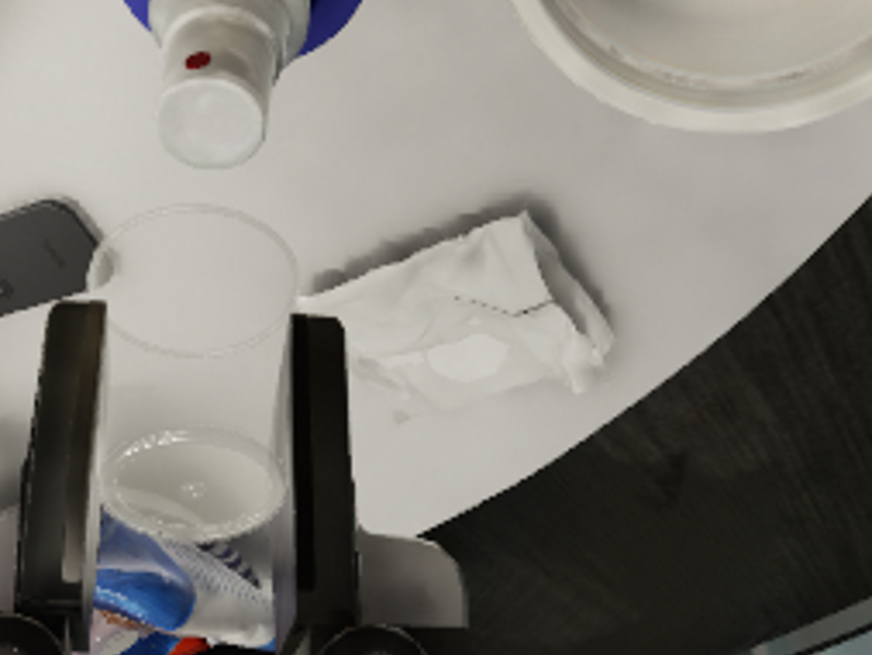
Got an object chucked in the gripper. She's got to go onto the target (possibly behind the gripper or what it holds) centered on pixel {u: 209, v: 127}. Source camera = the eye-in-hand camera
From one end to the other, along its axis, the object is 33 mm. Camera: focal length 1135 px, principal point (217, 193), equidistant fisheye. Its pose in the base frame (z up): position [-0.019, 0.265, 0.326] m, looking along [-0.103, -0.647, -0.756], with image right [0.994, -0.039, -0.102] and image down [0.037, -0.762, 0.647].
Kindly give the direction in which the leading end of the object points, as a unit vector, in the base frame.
[-0.11, -0.01, -0.99]

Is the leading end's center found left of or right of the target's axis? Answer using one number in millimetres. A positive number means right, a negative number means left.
2

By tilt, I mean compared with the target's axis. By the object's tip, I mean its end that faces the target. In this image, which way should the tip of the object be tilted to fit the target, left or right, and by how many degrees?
Right, 6 degrees

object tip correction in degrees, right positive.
6

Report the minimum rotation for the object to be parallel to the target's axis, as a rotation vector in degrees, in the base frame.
[1, -6, 0]

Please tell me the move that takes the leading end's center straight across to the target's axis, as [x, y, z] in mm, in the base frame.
[-1.6, 0.4, 0.0]

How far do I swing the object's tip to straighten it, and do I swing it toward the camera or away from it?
2°, toward the camera

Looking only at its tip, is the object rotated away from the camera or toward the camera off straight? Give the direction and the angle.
Away from the camera, 2°
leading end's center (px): (194, 283)
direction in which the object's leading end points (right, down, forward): [-0.01, -0.64, 0.77]
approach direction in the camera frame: [0.10, -0.65, 0.76]
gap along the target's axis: 33 mm
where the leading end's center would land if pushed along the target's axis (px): (219, 129)
